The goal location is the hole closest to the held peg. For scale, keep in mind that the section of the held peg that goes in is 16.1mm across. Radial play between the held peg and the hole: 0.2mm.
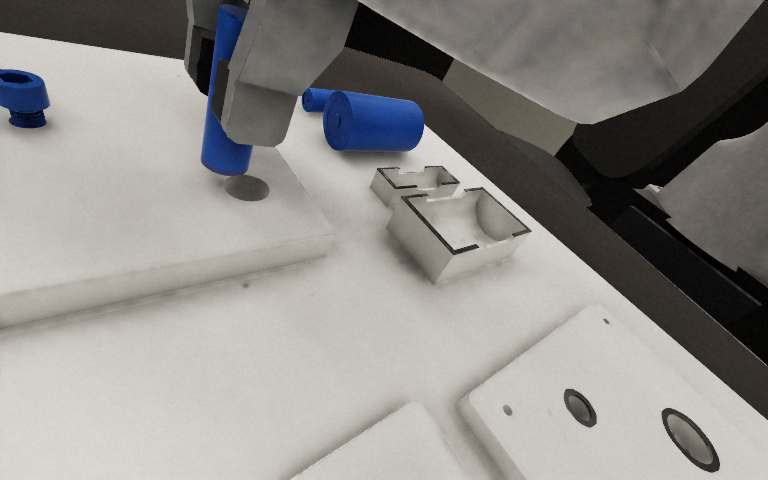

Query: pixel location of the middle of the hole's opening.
(247, 187)

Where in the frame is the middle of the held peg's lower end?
(224, 164)

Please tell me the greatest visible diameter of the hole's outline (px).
46

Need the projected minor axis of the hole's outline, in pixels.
25

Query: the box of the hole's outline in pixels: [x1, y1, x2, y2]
[223, 174, 269, 201]

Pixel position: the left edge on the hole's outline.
(223, 183)

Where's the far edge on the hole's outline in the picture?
(248, 175)

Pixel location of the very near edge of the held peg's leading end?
(223, 176)

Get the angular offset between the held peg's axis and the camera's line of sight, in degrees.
58

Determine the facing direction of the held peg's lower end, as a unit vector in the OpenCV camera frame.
[-0.40, 0.72, 0.56]

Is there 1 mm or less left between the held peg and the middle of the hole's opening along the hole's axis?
No

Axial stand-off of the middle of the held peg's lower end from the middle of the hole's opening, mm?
8.0 mm

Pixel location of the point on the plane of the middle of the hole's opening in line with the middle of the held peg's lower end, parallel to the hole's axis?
(223, 181)

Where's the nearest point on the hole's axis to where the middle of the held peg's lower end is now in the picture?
(249, 170)

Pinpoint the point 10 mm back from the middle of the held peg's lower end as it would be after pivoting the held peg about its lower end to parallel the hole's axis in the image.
(226, 140)

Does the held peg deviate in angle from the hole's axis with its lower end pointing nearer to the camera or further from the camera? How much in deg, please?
2° nearer

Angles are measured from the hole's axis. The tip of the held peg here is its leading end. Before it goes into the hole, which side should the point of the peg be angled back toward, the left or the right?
It should be angled back toward the right.

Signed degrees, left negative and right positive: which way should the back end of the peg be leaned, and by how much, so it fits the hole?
-3°

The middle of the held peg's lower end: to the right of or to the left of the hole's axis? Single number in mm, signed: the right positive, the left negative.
-8.5

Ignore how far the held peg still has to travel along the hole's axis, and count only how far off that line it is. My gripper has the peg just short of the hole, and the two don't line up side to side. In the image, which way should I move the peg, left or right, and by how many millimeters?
Right, 8.5 mm
